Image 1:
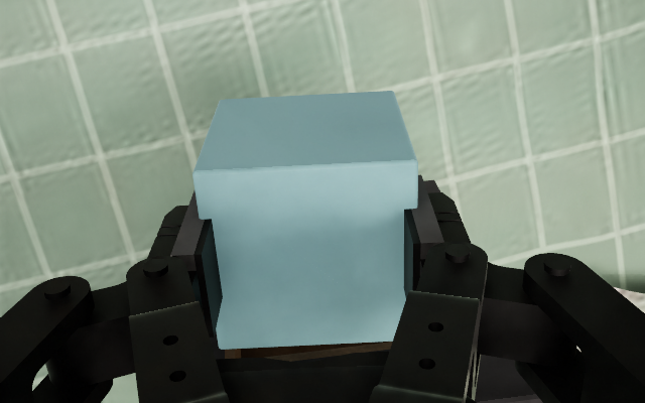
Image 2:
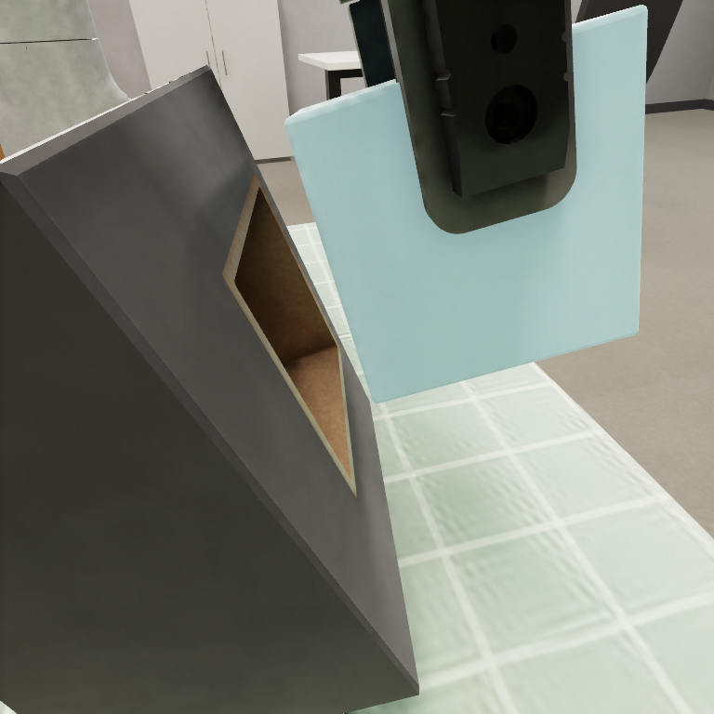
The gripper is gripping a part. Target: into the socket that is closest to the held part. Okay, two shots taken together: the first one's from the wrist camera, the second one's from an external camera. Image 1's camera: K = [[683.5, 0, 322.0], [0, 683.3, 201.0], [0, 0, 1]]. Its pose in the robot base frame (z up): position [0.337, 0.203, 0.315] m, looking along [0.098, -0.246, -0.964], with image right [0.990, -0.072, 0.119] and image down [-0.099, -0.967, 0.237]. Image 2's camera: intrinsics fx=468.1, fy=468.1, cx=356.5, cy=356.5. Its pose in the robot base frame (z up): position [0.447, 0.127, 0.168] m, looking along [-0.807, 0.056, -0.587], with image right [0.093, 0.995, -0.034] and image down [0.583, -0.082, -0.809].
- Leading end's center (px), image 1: (316, 289)
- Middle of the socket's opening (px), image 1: (314, 291)
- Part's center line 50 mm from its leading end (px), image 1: (305, 128)
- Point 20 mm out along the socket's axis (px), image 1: (312, 240)
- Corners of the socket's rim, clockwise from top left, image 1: (230, 252), (378, 236), (415, 338), (235, 360)
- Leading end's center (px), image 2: (332, 243)
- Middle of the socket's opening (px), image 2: (302, 325)
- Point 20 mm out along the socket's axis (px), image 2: (383, 295)
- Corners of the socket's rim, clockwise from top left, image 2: (259, 185), (337, 346), (351, 481), (233, 282)
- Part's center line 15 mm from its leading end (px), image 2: (400, 223)
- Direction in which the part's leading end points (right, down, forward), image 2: [-0.96, 0.27, 0.07]
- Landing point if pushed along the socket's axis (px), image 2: (273, 266)
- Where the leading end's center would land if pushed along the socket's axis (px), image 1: (317, 324)

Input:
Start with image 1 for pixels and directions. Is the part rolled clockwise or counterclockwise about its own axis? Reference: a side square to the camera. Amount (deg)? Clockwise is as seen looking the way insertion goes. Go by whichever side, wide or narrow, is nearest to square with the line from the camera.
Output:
Clockwise, 2 degrees

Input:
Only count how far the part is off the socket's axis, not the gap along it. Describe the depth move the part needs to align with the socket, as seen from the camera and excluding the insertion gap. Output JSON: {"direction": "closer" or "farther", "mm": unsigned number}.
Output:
{"direction": "farther", "mm": 16}

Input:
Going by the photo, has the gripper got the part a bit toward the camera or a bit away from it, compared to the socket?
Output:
A bit toward the camera, 16 mm.

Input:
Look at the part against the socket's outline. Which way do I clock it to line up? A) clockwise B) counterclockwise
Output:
B

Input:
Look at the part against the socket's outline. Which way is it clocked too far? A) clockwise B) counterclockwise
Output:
A

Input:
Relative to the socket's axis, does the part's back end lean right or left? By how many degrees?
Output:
Left, 1 degree

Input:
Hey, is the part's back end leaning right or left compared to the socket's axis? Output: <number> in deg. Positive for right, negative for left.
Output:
-1

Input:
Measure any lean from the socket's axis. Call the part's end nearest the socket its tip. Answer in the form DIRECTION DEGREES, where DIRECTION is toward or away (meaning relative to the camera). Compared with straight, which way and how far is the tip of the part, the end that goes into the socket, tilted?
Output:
toward 5

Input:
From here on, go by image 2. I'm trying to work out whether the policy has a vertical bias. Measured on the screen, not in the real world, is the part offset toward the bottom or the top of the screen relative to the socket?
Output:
Top

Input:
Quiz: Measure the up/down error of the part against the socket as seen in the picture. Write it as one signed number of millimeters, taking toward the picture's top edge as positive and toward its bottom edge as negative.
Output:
+14 mm
